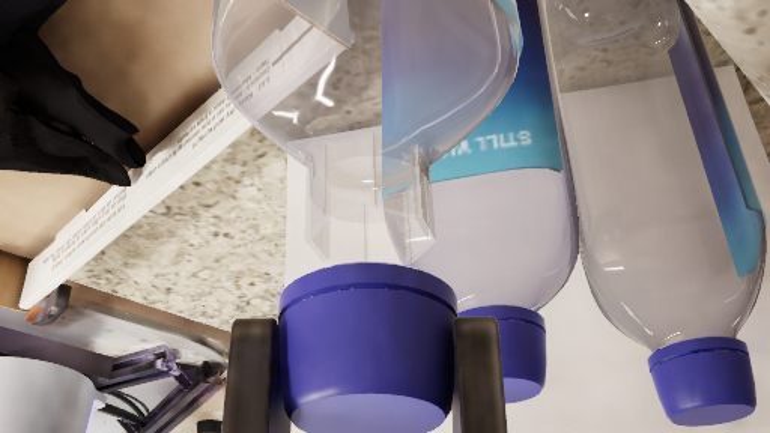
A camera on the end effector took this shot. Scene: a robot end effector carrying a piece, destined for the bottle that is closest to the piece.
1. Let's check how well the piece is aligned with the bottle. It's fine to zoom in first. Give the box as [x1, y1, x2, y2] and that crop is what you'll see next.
[170, 50, 550, 430]
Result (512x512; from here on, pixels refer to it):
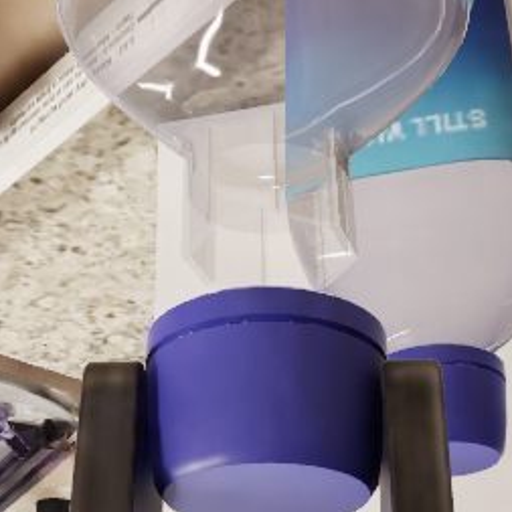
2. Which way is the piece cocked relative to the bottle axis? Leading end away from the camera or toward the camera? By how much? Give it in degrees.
Away, 1°
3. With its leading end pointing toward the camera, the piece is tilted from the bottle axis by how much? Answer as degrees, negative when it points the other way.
-1
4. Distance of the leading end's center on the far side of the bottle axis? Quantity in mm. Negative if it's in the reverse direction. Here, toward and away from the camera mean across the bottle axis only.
-7.6
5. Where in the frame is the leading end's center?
[266, 338]
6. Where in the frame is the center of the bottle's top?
[270, 257]
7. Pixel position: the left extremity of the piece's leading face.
[147, 339]
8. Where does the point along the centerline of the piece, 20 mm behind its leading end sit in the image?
[267, 486]
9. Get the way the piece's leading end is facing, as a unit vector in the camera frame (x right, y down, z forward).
[-0.01, -0.84, 0.54]
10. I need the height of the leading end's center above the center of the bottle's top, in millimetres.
16.8 mm
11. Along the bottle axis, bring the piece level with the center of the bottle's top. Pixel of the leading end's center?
[264, 230]
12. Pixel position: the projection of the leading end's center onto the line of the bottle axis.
[272, 361]
